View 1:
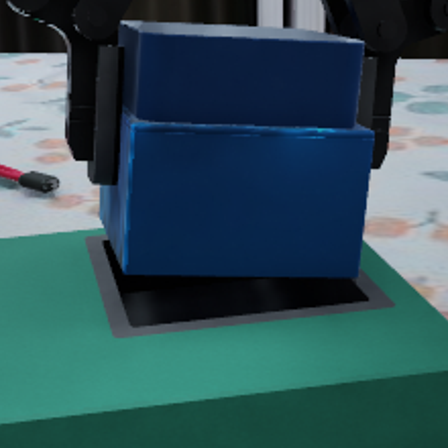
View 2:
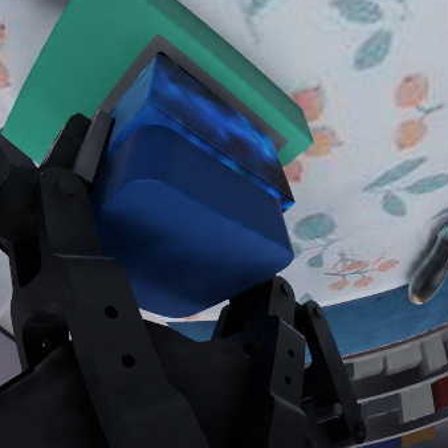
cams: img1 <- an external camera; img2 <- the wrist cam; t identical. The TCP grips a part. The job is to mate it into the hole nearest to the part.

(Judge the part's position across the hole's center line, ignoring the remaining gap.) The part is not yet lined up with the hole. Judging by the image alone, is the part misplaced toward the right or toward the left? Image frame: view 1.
Toward the left
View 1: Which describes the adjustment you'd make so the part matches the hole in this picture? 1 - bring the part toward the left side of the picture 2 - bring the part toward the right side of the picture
2
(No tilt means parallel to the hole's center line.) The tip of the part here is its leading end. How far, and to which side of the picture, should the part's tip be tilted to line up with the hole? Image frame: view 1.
6° to the right
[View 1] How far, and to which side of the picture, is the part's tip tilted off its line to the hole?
6° to the left
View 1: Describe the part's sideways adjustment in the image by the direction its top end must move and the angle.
Left, 6°
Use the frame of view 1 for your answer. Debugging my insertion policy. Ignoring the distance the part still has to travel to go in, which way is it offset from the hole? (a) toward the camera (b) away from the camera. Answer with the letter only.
b
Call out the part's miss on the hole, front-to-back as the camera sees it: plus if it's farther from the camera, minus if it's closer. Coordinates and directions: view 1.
+2.0 mm
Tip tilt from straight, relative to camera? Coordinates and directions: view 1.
6° toward the camera.
